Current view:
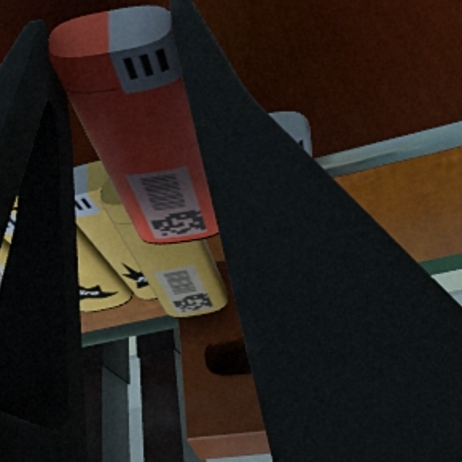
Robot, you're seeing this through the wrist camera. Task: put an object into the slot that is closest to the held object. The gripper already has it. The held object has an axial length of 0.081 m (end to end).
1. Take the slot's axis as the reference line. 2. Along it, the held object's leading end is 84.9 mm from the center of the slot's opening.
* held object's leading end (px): (181, 223)
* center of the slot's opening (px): (240, 354)
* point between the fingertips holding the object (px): (113, 27)
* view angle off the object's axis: 26°
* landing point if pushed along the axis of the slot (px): (226, 339)
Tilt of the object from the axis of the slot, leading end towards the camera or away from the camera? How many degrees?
4° away
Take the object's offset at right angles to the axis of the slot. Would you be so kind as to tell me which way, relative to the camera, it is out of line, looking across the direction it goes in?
Away from the camera
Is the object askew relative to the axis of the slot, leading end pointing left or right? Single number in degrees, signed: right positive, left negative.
0
